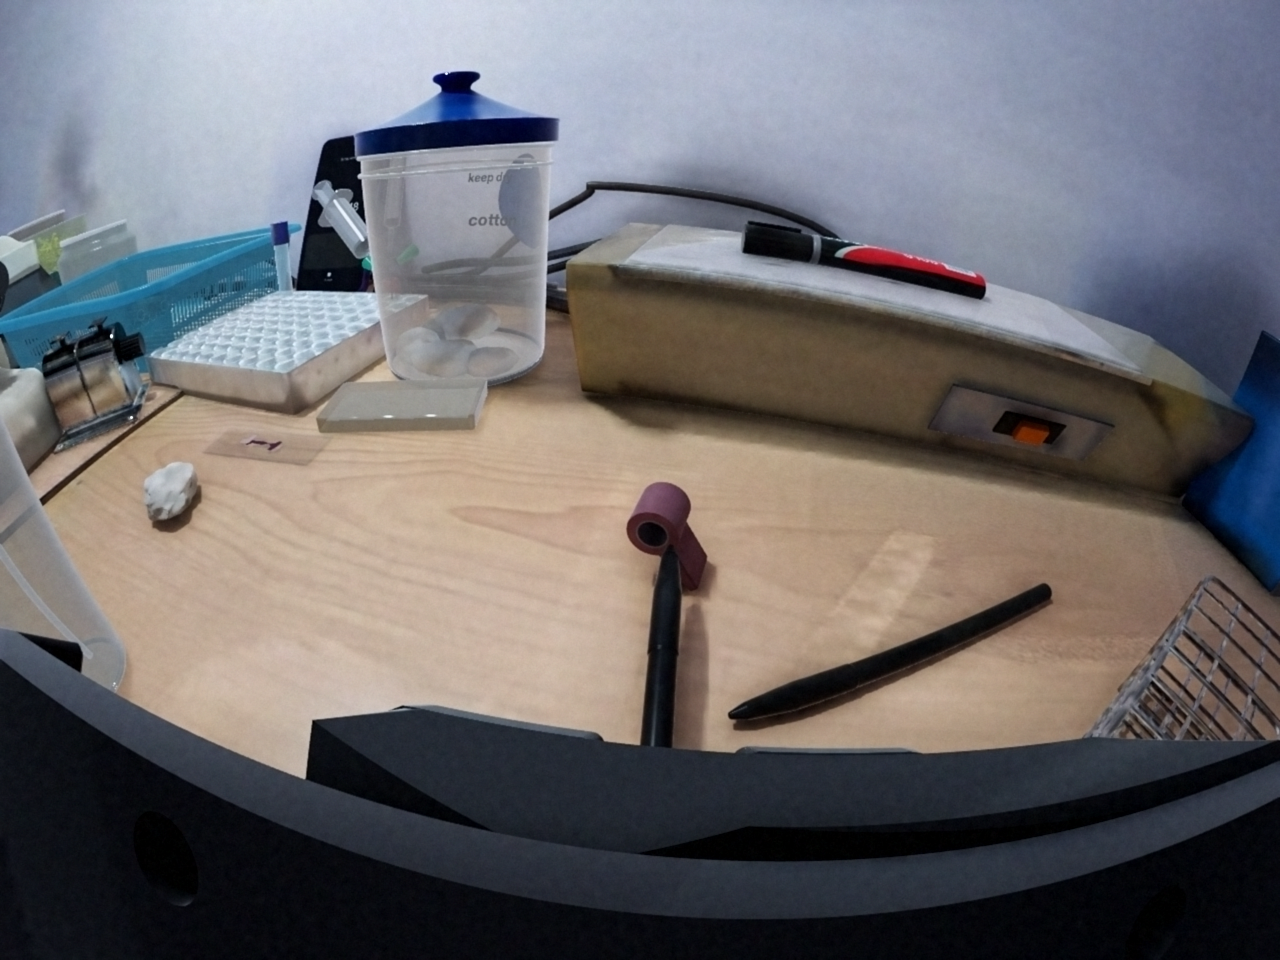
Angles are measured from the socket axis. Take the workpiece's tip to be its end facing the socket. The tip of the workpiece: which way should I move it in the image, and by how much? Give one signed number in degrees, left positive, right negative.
-12°
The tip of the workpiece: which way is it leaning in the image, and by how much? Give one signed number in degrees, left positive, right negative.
12°
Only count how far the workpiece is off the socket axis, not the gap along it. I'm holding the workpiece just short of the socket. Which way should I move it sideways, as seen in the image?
Left.
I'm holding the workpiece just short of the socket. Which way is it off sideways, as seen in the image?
Right.
